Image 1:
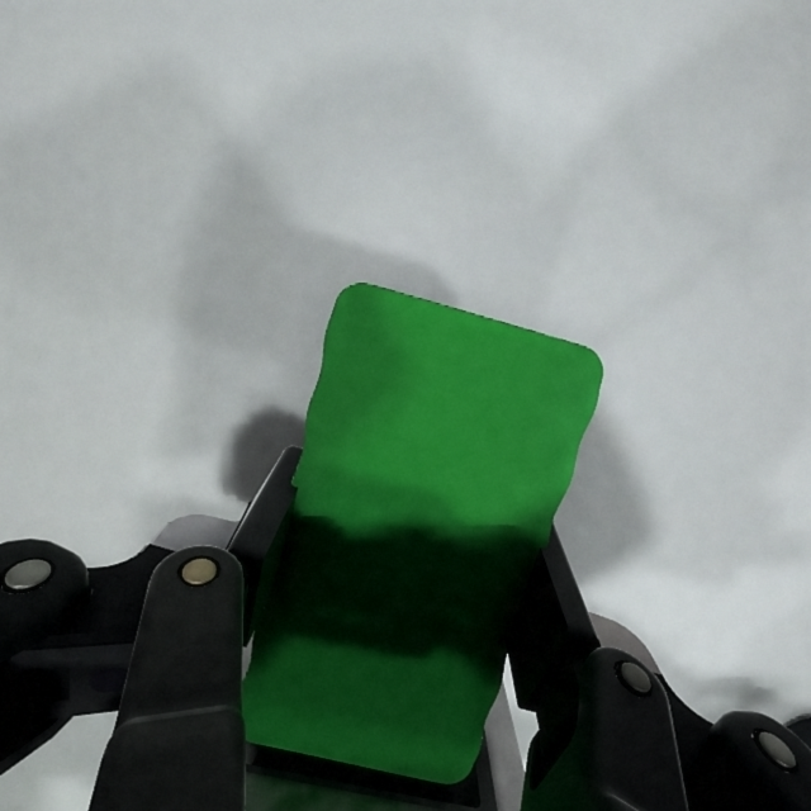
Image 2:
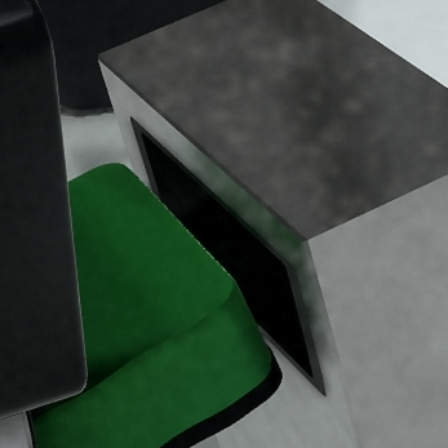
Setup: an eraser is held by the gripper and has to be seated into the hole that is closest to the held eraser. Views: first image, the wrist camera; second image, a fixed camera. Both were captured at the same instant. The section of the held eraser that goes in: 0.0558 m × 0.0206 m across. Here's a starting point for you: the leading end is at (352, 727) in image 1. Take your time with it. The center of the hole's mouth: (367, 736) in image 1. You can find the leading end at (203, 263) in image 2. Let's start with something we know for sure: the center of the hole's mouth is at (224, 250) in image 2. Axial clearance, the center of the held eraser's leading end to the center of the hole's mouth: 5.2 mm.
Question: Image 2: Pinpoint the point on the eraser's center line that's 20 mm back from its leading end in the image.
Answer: (95, 330)
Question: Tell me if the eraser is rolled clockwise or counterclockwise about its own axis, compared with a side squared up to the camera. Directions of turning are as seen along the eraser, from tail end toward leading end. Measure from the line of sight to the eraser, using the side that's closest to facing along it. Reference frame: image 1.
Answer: Counterclockwise
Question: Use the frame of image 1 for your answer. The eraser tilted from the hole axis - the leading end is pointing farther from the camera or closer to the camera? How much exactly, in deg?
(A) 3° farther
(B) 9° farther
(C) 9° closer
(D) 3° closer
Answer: C
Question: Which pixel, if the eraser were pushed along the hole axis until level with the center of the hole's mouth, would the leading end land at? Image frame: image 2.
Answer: (232, 250)
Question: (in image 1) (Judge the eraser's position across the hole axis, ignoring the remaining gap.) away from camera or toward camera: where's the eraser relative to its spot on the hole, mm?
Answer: toward camera, 3.2 mm
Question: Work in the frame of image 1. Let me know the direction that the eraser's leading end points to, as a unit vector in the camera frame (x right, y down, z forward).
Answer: [-0.27, 0.96, 0.12]
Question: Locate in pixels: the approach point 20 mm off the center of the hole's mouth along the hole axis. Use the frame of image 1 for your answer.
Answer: (385, 677)
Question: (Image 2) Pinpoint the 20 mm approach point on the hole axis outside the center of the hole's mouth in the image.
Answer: (112, 302)
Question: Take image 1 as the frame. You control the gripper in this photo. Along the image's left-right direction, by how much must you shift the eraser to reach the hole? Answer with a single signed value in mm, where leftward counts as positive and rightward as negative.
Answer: -4.1 mm
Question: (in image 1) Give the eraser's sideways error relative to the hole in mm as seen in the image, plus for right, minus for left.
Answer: -4.1 mm
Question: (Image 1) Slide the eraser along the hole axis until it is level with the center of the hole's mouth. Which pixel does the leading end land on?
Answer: (348, 742)
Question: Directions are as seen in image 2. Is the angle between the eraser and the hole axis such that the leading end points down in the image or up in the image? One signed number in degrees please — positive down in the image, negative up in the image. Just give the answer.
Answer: -7
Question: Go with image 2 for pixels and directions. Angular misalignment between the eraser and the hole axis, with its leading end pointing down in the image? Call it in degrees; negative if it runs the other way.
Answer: -7
